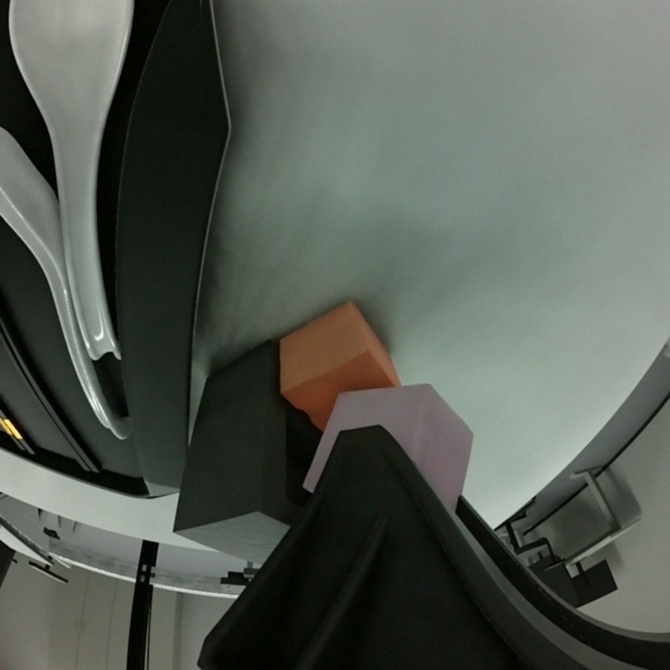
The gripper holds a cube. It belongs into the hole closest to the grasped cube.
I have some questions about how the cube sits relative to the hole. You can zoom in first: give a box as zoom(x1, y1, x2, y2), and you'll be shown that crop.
zoom(160, 310, 440, 590)
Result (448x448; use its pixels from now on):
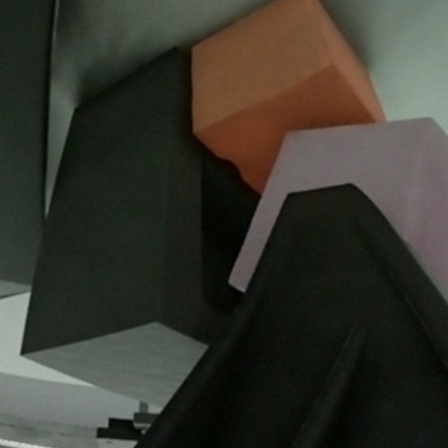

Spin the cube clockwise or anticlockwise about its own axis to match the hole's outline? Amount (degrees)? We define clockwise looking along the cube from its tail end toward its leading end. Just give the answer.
clockwise, 1 degree

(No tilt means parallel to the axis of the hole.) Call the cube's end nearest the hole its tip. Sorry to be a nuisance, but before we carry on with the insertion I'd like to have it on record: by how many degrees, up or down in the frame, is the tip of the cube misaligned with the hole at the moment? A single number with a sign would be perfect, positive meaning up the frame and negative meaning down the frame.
+21°

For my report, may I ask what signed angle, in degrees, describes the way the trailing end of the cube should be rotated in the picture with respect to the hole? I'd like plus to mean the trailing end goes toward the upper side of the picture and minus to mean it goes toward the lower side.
+21°

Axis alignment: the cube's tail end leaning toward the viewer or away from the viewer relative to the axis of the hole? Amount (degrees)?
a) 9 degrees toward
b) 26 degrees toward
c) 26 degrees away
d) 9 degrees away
b

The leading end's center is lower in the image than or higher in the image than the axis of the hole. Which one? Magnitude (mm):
lower, 0.5 mm

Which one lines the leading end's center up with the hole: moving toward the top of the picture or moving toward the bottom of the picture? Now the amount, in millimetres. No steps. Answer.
up, 0.5 mm

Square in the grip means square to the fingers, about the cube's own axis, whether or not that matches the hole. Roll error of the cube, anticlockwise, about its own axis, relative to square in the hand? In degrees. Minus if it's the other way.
0
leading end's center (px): x=311, y=237
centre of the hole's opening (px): x=253, y=258
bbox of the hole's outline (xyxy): [201, 156, 304, 351]
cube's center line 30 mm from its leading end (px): x=435, y=246
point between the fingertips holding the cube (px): x=365, y=201
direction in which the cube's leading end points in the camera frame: [-0.69, 0.18, 0.70]
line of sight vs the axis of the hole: 63 degrees
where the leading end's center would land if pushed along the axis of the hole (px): x=253, y=260
